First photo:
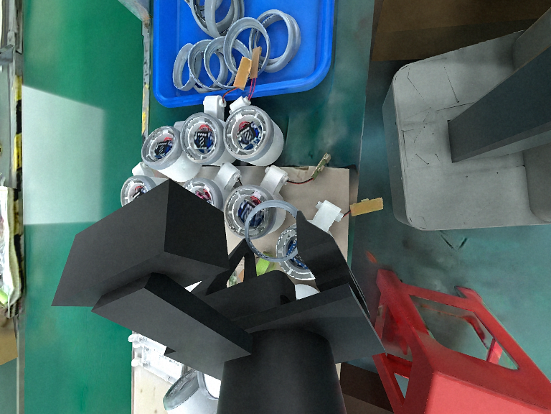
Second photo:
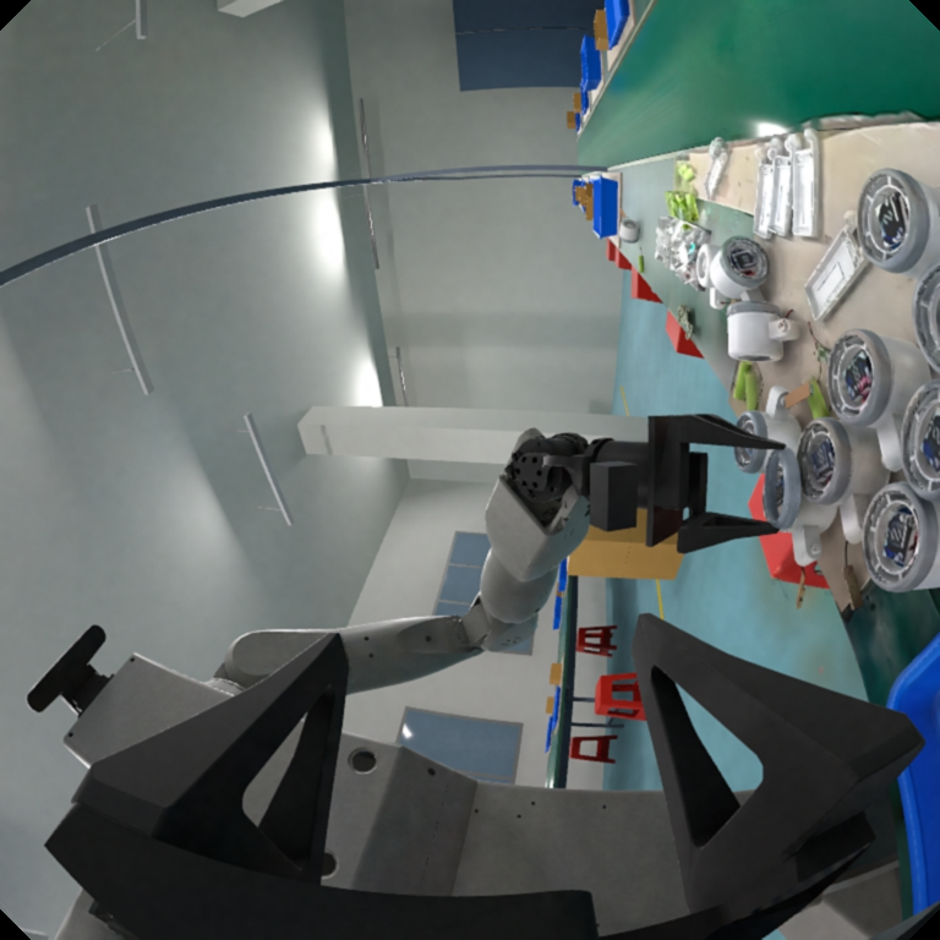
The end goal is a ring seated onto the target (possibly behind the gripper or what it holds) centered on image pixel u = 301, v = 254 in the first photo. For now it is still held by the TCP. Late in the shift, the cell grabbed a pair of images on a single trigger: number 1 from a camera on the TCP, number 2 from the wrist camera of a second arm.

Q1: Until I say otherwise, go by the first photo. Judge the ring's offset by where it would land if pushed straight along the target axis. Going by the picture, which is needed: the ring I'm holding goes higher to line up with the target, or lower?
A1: lower
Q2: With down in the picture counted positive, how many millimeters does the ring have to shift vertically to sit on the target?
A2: 23.4 mm
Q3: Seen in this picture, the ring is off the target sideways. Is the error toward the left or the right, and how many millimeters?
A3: Toward the left, 23.6 mm
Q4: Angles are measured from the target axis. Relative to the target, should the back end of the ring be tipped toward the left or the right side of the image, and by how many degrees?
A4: Toward the left side, 9 degrees
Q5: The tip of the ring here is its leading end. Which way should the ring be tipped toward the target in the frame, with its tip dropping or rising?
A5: dropping
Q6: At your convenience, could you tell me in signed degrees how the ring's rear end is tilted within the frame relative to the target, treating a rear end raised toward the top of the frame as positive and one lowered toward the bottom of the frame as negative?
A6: -7°
